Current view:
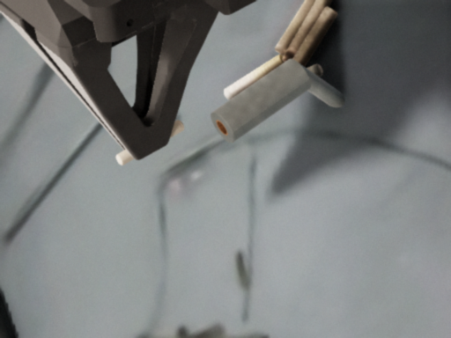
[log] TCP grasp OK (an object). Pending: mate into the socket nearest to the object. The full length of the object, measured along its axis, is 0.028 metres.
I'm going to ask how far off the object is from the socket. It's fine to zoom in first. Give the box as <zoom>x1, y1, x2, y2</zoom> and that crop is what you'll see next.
<zoom>70, 10, 250, 190</zoom>
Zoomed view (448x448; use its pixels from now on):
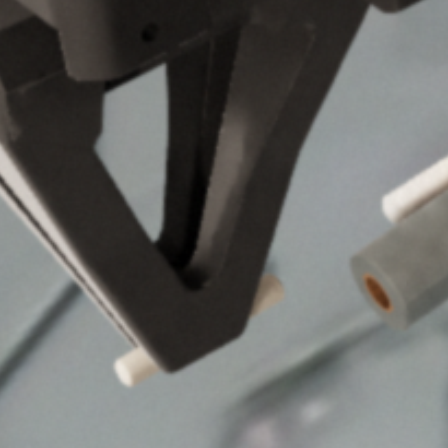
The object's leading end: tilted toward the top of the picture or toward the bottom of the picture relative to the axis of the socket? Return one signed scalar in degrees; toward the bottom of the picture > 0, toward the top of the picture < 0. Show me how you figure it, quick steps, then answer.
Leading end at (277,285)
20 mm back along its center line: (167,348)
If it were straight, that would be at (170,359)
The difference has a component of 10.1 px toward the top of the picture
At about 6.82 px/mm, that's 10.1 / 6.82 = 1.5 mm
Its rear end leans asin(1.5 / 20) = 4° that way, so its leading end points toward the bottom of the picture
Answer: 4
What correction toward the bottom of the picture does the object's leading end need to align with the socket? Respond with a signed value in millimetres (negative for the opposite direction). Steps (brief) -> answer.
Leading end at (277,285), socket at (378,293)
Gap along the axis ≈ 12.6 mm
Pushed straight in, it lands at (343,240)
Its miss has a component of 63.2 px toward the top of the picture
Scale that way ≈ 6.7 px/mm
Offset = 63.2 / 6.7 = 9.4 mm
Answer: 9.4
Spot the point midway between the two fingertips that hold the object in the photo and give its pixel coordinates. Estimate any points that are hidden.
(192,344)
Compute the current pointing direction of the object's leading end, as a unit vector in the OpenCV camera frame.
[0.80, -0.47, 0.37]
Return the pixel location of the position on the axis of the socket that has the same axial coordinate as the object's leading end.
(312,339)
